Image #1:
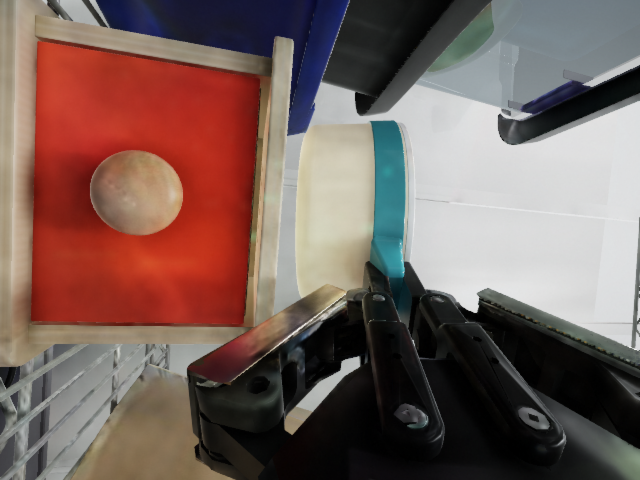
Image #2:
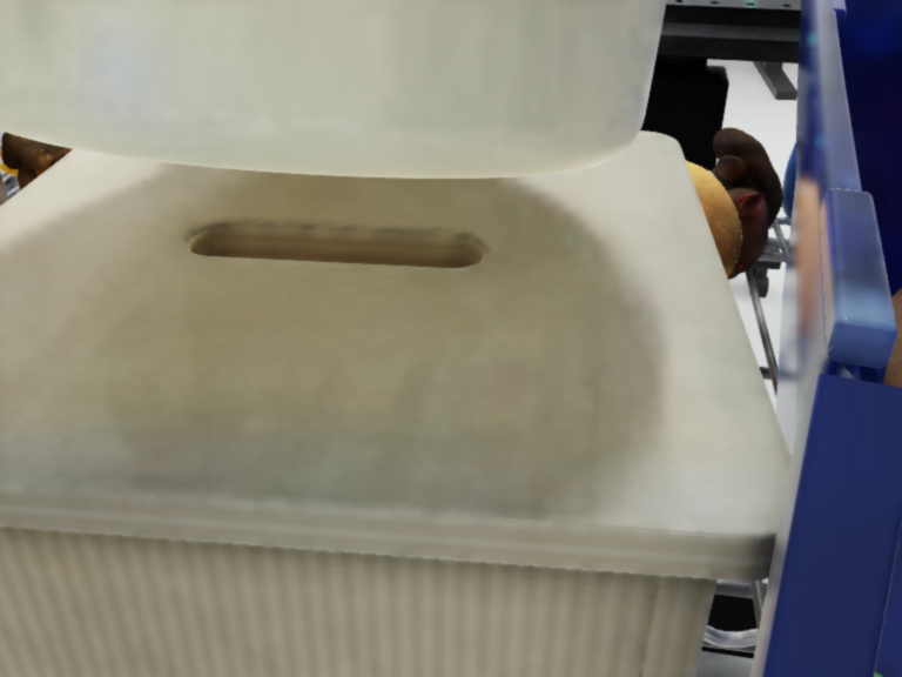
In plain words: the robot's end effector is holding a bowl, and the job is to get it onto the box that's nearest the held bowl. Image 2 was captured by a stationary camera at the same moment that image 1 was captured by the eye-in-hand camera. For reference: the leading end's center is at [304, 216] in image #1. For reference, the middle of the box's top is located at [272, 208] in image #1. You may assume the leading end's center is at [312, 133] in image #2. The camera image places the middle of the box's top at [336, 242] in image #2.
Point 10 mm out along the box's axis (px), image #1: [287, 210]
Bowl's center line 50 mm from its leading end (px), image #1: [376, 218]
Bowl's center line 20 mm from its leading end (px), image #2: [315, 20]
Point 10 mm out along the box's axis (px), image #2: [333, 195]
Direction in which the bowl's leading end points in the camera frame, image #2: [-0.08, 0.95, 0.32]
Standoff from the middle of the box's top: 22 mm
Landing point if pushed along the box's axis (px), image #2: [320, 239]
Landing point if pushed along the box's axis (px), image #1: [272, 213]

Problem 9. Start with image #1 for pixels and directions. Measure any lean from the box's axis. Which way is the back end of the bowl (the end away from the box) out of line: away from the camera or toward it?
Toward it

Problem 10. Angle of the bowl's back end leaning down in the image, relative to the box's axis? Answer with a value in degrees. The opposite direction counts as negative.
-3.1

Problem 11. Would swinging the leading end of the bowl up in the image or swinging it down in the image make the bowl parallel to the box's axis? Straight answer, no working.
Up

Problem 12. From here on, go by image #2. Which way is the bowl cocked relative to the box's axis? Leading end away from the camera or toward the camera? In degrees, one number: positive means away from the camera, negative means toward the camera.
-12.9

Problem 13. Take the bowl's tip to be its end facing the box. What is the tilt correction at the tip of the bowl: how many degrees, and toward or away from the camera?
12.9° away from the camera
